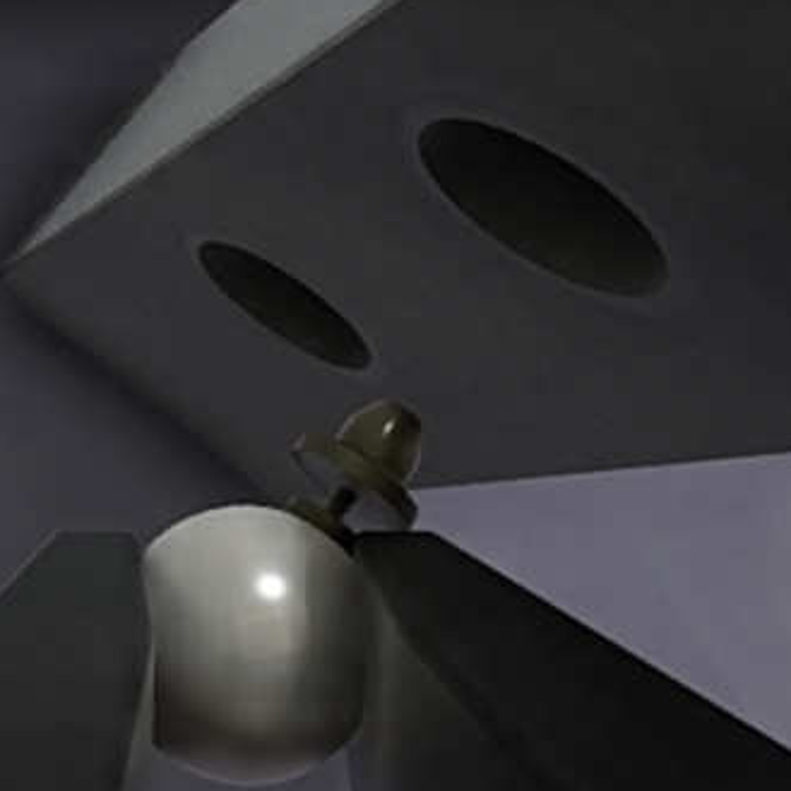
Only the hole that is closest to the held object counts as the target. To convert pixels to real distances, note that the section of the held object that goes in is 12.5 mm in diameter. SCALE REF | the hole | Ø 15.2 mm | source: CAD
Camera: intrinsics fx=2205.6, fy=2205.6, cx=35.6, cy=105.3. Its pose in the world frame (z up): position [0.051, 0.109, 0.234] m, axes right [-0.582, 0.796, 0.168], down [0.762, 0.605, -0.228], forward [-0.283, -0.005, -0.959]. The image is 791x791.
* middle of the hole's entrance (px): x=539, y=209
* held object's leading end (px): x=404, y=410
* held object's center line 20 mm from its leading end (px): x=174, y=748
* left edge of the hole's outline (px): x=419, y=132
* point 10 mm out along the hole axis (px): x=440, y=357
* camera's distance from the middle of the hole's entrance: 12.1 cm
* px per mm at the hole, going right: 19.1
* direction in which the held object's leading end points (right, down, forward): [0.59, -0.76, 0.28]
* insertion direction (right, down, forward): [0.58, -0.76, 0.28]
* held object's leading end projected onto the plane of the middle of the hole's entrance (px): x=558, y=180
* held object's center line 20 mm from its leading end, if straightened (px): x=177, y=751
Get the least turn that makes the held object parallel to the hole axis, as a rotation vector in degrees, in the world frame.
[0, 0, 1]
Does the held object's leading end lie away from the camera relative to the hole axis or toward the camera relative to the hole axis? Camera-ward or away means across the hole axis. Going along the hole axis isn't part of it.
toward
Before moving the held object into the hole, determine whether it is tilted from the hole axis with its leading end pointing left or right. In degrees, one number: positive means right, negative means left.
1
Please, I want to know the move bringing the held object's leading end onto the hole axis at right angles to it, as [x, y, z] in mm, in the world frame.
[0.0, 1.0, -4.6]
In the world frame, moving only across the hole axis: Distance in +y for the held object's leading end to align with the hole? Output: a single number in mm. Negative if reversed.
1.0
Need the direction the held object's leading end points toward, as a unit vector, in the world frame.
[-1.00, 0.01, 0.00]
